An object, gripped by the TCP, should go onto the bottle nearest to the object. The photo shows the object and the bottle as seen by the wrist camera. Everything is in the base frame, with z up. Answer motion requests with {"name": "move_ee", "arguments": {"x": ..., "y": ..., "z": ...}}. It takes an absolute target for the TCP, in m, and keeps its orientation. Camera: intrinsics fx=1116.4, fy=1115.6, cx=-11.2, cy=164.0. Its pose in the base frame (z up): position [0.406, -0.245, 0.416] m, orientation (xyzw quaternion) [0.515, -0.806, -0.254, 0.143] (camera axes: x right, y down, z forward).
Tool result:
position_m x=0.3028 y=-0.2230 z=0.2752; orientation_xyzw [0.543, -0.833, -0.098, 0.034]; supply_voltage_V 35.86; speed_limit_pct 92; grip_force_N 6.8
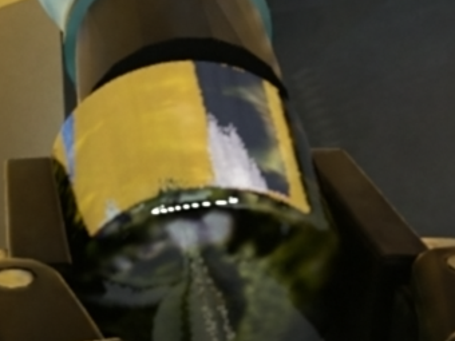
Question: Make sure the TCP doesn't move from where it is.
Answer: {"name": "move_ee", "arguments": {"x": 0.3028, "y": -0.2230, "z": 0.2752}}
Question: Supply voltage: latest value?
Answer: 35.86 V
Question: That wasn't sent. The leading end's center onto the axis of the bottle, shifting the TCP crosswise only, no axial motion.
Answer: {"name": "move_ee", "arguments": {"x": 0.3026, "y": -0.2254, "z": 0.2752}}
